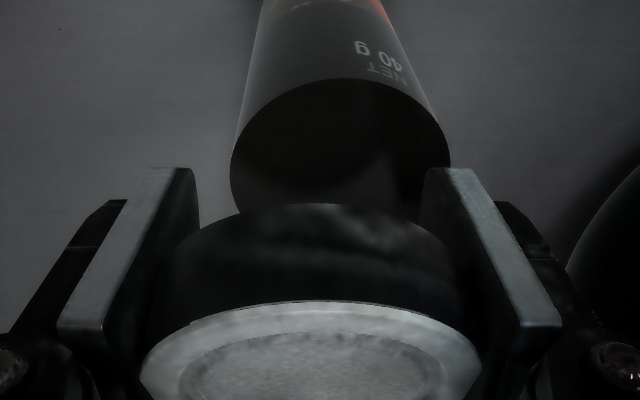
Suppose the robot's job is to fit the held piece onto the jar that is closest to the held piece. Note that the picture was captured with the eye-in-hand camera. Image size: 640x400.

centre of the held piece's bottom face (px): (310, 298)
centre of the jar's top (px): (340, 182)
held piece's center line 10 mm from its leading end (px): (311, 369)
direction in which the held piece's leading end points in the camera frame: [-0.03, -0.76, 0.65]
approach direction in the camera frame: [-0.04, -0.59, 0.80]
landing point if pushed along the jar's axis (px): (307, 181)
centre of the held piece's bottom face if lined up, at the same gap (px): (354, 298)
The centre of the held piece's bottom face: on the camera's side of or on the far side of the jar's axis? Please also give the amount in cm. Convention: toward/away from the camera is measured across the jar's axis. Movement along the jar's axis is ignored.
camera's side, 0.06 cm
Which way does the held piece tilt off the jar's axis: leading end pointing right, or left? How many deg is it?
right, 1°
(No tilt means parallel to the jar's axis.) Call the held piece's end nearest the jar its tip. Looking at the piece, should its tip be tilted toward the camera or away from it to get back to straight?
away
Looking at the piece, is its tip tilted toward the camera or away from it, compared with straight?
toward
